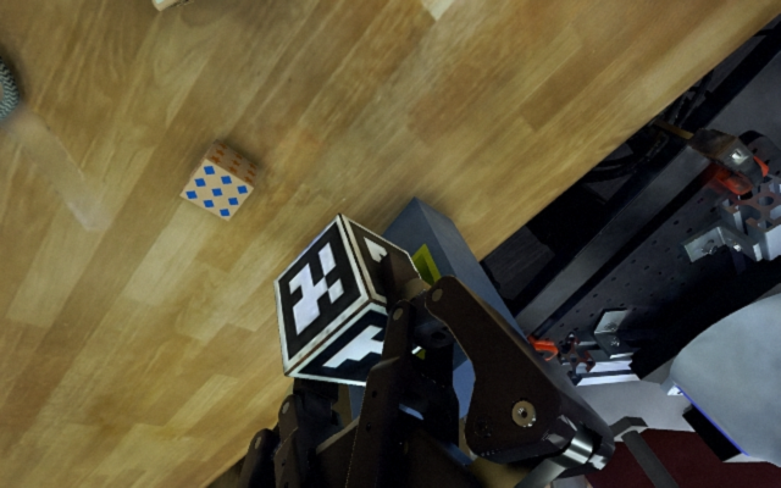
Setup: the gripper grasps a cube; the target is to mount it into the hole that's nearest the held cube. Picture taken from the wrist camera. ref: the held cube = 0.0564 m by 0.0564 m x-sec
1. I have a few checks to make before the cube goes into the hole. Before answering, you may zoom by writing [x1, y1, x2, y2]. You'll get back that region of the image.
[220, 150, 520, 450]
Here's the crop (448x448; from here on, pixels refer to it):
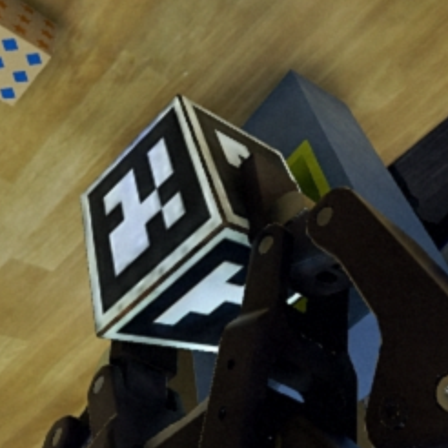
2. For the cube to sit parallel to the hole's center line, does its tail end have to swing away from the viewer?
yes
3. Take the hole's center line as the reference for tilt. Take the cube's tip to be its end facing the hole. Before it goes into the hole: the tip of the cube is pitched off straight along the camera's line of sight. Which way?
Away from the lens
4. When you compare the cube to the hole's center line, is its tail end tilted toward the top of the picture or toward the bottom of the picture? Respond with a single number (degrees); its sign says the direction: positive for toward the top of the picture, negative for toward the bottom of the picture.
-1
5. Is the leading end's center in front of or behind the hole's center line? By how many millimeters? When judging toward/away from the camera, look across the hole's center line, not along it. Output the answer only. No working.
9.1 mm in front
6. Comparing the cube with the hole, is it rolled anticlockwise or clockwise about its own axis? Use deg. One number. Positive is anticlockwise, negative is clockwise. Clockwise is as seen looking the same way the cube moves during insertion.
0
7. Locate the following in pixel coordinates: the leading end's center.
(255, 248)
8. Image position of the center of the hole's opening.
(276, 245)
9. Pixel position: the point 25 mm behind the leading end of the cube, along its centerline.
(210, 232)
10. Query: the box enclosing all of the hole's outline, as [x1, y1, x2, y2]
[224, 153, 348, 347]
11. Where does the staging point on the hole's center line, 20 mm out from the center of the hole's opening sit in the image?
(239, 230)
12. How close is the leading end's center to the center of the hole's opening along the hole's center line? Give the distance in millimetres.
16.0 mm
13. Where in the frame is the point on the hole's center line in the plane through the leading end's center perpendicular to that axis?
(246, 233)
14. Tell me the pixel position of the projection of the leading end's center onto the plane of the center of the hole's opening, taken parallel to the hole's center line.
(285, 259)
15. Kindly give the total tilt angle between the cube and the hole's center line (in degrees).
12
